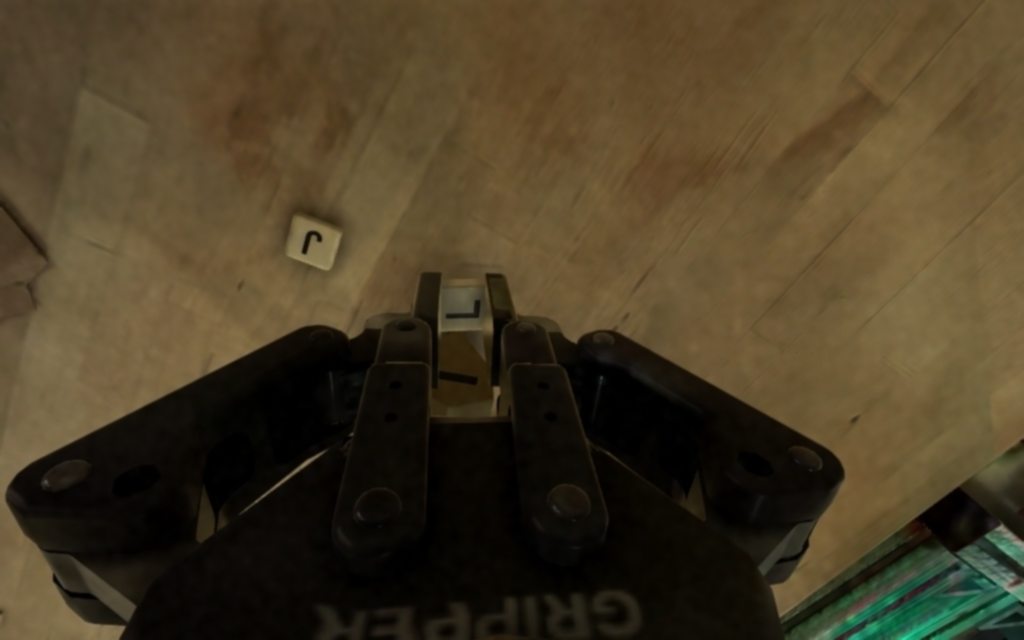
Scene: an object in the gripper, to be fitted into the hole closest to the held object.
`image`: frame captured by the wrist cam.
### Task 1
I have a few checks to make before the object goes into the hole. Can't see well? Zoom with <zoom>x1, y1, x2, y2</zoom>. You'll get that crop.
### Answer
<zoom>360, 250, 580, 470</zoom>
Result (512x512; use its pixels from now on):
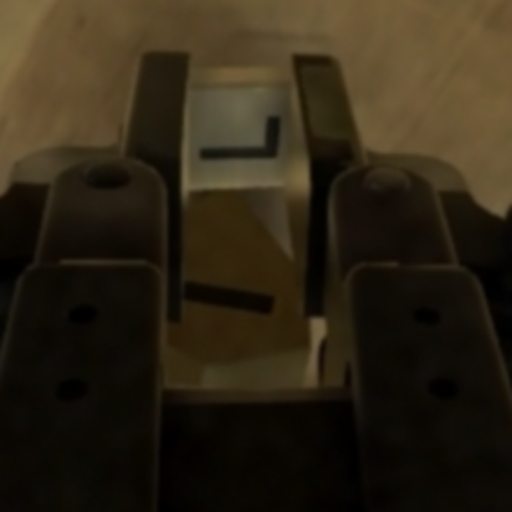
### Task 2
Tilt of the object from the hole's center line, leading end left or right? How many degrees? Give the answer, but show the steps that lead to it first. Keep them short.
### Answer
Leading end at (238, 181)
10 mm back along its center line: (240, 127)
If it were straight, that would be at (250, 122)
The difference has a component of 9.1 px left
At about 6.85 px/mm, that's 9.1 / 6.85 = 1.3 mm
Its rear end leans asin(1.3 / 10) = 7° that way, so its leading end points right
Final answer: Right, 7°
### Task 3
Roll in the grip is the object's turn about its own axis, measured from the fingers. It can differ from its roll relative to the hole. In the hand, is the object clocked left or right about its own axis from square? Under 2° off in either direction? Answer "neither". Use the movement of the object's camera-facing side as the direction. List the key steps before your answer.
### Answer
Across its leading end, its midline runs from (175, 184) to (299, 178)
Square in the fingers, that would run from (175, 180) to (300, 182)
So it's rolled about 6° right
Final answer: Right
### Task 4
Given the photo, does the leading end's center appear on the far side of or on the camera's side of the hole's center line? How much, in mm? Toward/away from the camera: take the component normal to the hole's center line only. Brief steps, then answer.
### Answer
Leading end at (238, 181), hole at (214, 295)
Gap along the axis ≈ 24.0 mm
Pushed straight in, it lands at (210, 311)
Its miss has a component of 16.5 px towards the camera
Scale that way ≈ 3.45 px/mm
Offset = 16.5 / 3.45 = 4.8 mm
Final answer: Camera's side, 4.8 mm
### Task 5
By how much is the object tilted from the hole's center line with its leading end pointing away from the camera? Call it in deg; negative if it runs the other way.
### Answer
+11
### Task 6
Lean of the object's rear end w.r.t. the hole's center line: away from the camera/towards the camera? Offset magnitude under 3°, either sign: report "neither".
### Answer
Towards
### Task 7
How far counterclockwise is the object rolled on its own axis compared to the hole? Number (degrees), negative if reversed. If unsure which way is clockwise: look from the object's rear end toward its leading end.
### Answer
+10
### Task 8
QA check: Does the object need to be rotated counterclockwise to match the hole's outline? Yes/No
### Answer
No
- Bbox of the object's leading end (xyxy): [175, 170, 299, 192]
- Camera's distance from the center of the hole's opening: 18.2 cm
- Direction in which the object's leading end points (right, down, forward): [-0.09, 0.80, 0.59]
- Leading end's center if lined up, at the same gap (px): (240, 167)
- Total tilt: 13°
